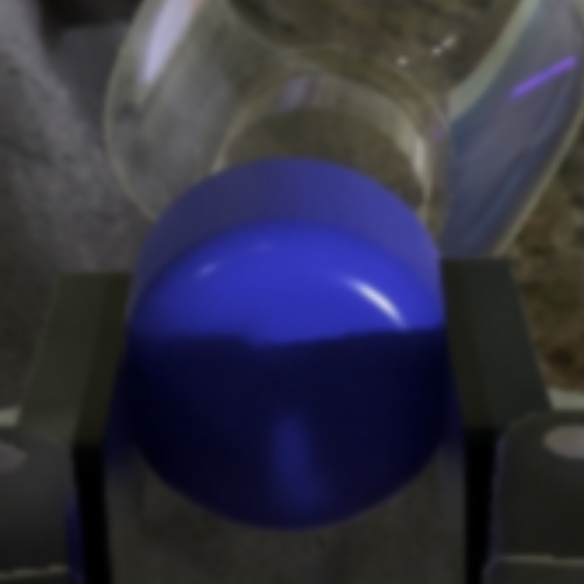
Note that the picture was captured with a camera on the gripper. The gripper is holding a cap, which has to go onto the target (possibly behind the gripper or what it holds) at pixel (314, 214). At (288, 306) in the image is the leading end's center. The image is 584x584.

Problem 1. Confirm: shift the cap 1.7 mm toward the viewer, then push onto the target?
No. That move goes the wrong way. Swing the cap's rear end 5° to the left, pivoting on its leading end. Move the cap 1.7 mm away from the viewer. Then slide it straight on.
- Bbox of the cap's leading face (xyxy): [129, 155, 448, 448]
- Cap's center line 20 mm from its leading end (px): (285, 398)
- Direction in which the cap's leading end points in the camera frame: [0.04, -0.34, 0.94]
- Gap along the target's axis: 30.4 mm
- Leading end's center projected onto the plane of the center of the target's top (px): (313, 200)
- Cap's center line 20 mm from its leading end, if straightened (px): (266, 398)
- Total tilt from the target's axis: 5°
